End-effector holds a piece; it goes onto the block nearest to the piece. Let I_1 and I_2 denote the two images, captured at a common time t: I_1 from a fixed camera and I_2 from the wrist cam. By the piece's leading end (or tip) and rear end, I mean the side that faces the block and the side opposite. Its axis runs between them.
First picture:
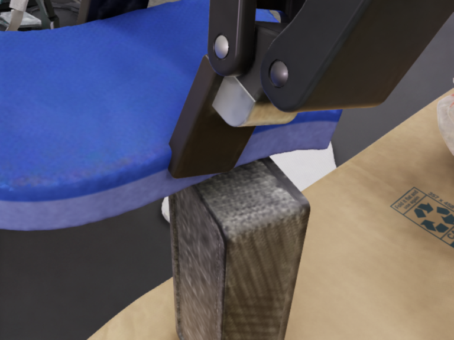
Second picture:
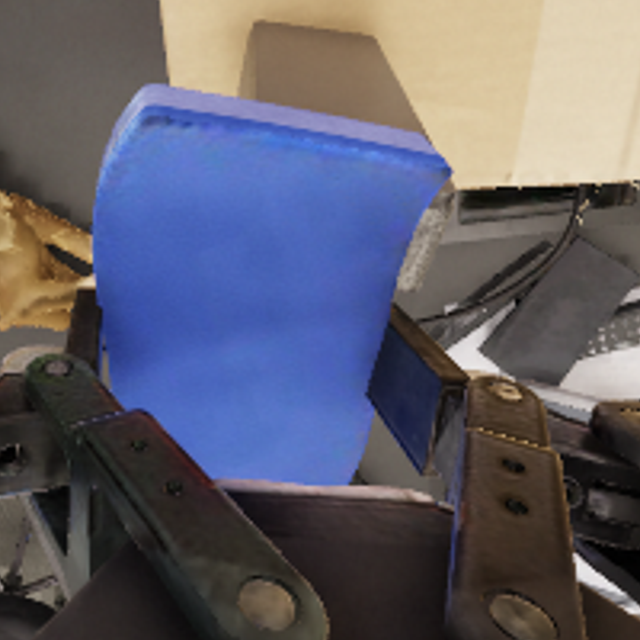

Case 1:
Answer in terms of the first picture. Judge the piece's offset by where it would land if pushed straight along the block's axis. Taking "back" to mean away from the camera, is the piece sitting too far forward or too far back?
too far back

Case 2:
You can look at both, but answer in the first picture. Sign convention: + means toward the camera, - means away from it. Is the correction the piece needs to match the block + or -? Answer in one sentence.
The correction is +.

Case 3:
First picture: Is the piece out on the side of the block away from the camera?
Yes

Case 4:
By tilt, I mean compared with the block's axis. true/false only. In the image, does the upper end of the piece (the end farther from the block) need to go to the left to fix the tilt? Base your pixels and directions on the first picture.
true

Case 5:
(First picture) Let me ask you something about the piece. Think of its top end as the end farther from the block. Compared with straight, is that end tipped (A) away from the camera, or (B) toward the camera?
B

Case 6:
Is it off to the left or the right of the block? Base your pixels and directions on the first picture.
left

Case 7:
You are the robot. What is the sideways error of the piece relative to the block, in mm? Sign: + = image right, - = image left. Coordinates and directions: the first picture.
-28.3 mm

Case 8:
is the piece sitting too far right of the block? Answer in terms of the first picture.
no
